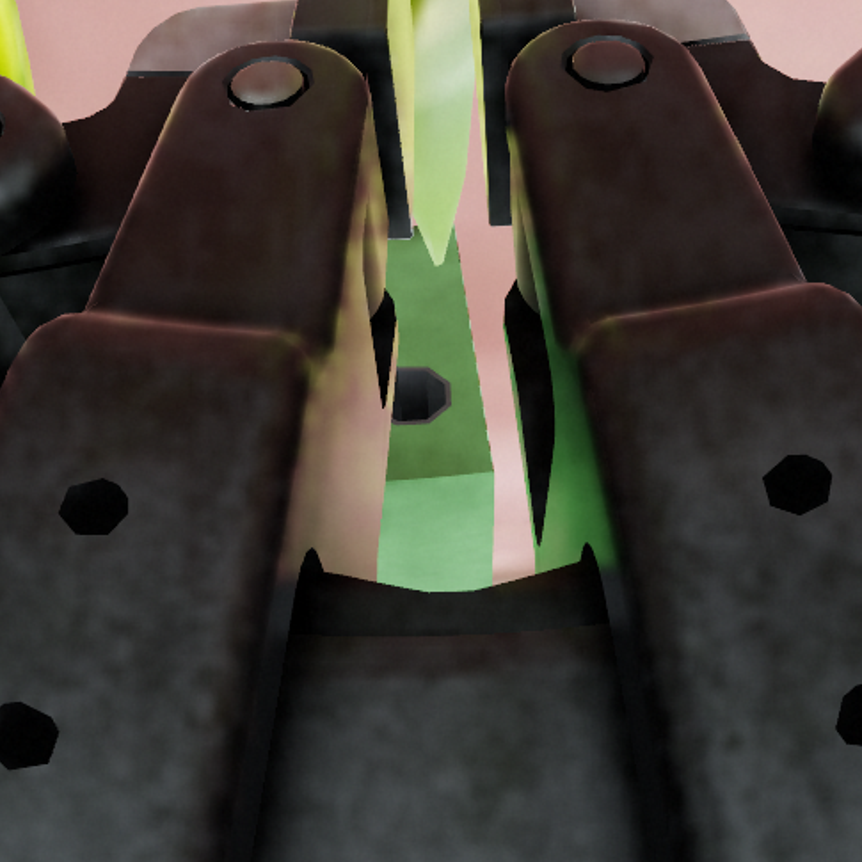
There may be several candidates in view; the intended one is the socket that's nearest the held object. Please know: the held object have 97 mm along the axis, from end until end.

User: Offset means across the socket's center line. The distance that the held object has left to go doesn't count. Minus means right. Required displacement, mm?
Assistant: 5.3 mm
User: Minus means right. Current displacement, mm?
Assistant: -5.3 mm
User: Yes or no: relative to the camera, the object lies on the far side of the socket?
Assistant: No
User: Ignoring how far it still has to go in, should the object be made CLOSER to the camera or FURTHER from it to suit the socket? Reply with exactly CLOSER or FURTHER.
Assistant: FURTHER
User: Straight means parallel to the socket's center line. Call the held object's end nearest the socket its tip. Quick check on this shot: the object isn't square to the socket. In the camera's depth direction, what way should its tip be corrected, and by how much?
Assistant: Toward the camera, 1.9°
